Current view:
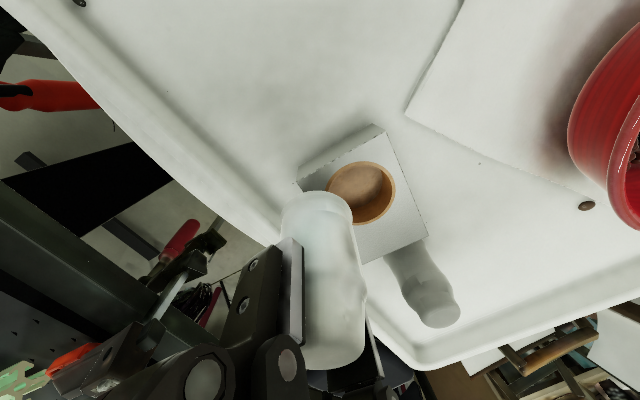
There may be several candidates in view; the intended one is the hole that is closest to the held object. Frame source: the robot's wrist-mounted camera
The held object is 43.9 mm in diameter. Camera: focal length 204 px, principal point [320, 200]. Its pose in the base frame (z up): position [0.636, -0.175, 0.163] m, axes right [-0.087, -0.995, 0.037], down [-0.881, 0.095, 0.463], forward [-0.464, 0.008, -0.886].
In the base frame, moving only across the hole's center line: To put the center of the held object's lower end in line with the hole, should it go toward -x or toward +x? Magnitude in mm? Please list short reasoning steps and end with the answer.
Move to the right ≈ 31.2 mm, along [0.16, -0.99, 0.00]
Move further from the camera ≈ 1.4 mm, along [-0.99, -0.16, 0.00]
x: 31.2 × 0.16 + 1.4 × -0.99 = 3.6 mm
Answer: +x, 3.6 mm

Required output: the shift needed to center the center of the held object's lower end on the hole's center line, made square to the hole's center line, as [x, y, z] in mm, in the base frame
[3.7, -31.0, 0.0]

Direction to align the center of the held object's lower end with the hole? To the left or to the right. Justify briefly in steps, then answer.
Leading end at [316, 219], hole at [359, 195]
Gap along the axis ≈ 19.1 mm
Pushed straight in, it lands at [315, 204]
Its miss has a component of 44.9 px to the left
Scale that way ≈ 1.44 px/mm
Offset = 44.9 / 1.44 = 31.2 mm
Answer: Right

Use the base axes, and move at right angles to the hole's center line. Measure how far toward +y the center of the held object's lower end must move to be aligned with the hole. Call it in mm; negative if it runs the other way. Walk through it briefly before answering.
Move to the right ≈ 31.2 mm, along [0.16, -0.99, 0.00]
Move further from the camera ≈ 1.4 mm, along [-0.99, -0.16, 0.00]
y: 31.2 × -0.99 + 1.4 × -0.16 = -31.1 mm
Answer: -31.1

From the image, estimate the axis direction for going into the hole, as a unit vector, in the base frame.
[0.00, 0.00, -1.00]

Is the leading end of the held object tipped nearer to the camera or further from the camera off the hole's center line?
Nearer

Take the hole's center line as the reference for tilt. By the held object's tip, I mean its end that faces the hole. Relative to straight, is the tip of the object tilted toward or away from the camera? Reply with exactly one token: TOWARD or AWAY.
TOWARD

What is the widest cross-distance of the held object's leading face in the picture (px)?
71 px

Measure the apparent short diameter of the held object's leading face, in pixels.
55 px

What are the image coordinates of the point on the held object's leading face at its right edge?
[351, 211]

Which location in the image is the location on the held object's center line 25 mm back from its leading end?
[318, 251]

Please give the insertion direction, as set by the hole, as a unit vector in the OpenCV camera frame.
[-0.04, -0.46, 0.89]

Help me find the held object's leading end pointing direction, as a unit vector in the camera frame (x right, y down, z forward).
[-0.05, -0.57, 0.82]
